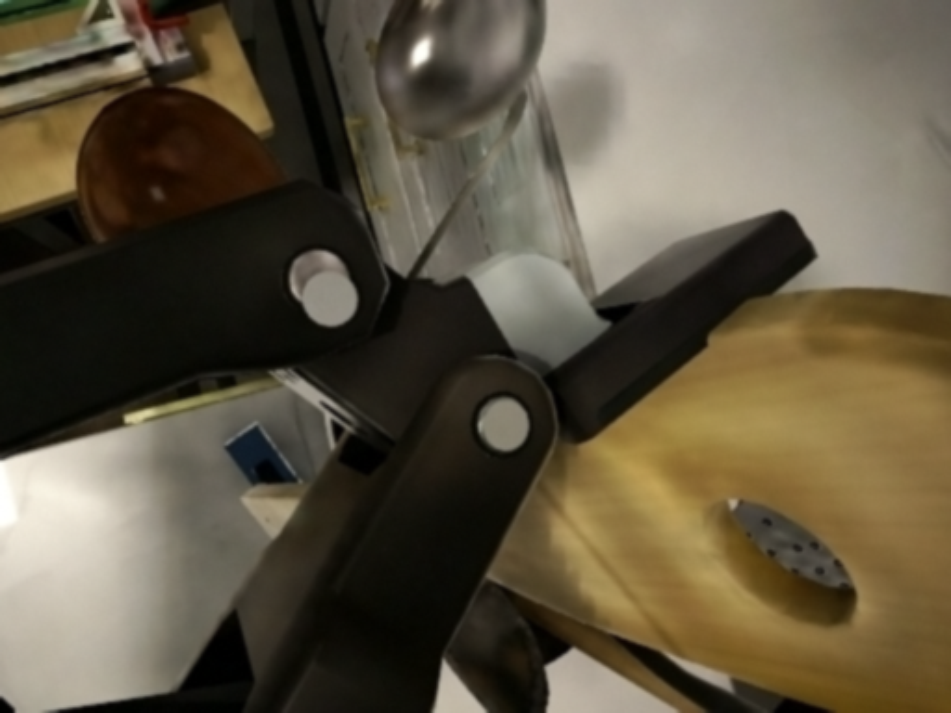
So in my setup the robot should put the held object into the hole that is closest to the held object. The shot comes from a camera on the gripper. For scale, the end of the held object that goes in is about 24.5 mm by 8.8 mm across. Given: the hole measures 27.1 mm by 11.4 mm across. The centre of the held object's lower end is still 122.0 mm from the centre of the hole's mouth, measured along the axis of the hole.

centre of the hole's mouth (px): [273, 482]
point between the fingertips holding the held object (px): [872, 434]
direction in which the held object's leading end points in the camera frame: [-0.49, 0.18, 0.85]
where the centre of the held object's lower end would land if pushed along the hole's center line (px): [263, 480]
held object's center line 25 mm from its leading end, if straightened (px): [264, 522]
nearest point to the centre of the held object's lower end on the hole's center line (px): [278, 514]
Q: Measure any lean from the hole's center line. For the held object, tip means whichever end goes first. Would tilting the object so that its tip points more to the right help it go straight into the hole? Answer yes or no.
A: yes
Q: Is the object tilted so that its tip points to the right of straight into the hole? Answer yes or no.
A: no
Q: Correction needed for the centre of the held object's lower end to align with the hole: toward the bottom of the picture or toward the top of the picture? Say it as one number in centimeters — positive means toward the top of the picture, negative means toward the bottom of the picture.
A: -0.1
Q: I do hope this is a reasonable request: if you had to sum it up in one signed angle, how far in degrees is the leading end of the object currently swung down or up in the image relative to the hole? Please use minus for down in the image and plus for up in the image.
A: -7.9°
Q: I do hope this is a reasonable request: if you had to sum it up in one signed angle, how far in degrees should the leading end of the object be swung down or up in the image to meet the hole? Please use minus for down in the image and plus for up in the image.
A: +7.9°
